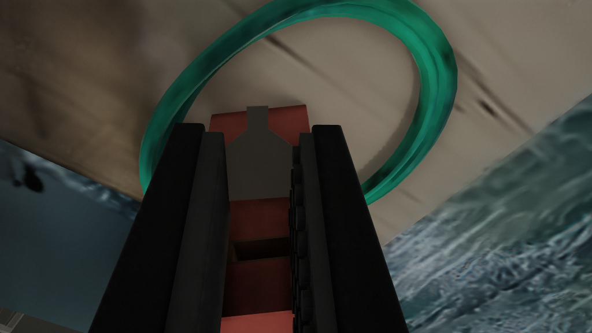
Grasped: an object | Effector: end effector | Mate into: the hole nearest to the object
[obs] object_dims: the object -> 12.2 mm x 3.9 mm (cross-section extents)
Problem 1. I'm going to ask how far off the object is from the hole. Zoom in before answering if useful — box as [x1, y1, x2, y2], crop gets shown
[160, 30, 410, 280]
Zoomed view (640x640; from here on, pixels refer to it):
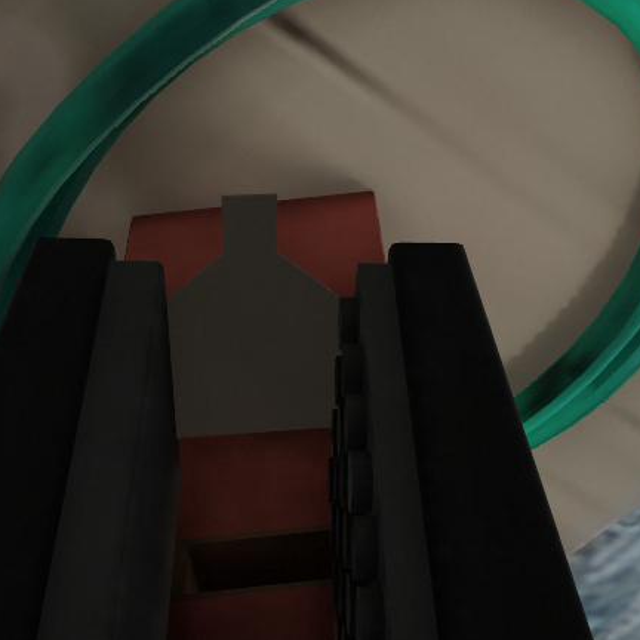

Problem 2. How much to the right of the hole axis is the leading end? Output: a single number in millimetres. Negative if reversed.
0

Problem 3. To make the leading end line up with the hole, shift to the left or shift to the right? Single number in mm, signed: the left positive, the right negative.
0

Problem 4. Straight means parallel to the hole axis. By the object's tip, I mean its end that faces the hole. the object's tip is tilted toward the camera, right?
no

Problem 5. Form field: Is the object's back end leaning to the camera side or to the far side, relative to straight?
The back end leans 2.0° to the camera side.

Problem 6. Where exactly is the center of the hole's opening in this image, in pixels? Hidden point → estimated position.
[271, 559]

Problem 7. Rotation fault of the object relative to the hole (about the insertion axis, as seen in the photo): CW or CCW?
CCW

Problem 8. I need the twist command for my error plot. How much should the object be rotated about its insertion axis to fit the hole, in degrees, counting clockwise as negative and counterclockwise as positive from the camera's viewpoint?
-5.0°

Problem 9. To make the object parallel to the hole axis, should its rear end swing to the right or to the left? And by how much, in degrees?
7.6° left

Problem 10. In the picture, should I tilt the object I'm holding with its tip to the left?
No

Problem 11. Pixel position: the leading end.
[253, 449]

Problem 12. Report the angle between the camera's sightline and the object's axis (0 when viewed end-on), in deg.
44.4

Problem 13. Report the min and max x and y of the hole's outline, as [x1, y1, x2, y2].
[183, 527, 360, 594]

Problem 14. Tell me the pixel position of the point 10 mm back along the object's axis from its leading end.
[252, 335]

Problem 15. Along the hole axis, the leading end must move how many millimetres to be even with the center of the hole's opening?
12 mm

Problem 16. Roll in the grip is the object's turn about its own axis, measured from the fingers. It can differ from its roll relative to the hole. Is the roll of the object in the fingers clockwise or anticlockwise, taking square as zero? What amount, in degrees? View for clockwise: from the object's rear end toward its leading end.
6.0° anticlockwise

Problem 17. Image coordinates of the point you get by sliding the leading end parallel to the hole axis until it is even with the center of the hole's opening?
[275, 558]

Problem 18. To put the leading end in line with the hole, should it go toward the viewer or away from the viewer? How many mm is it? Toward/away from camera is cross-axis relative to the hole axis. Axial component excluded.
0 mm

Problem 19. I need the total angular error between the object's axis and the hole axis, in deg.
7.8
